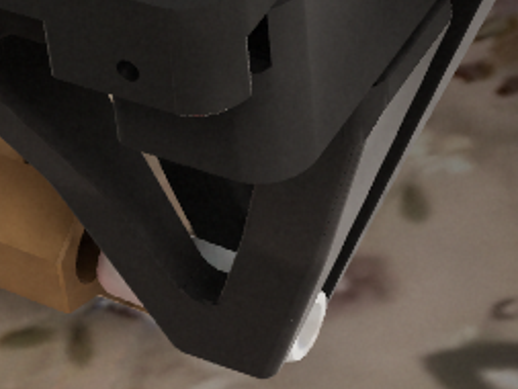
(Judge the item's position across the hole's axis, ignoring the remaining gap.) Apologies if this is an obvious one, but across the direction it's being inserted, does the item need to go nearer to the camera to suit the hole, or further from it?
nearer
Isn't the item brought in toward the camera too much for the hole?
No
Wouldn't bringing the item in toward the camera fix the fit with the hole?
Yes
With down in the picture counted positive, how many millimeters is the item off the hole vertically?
0.8 mm
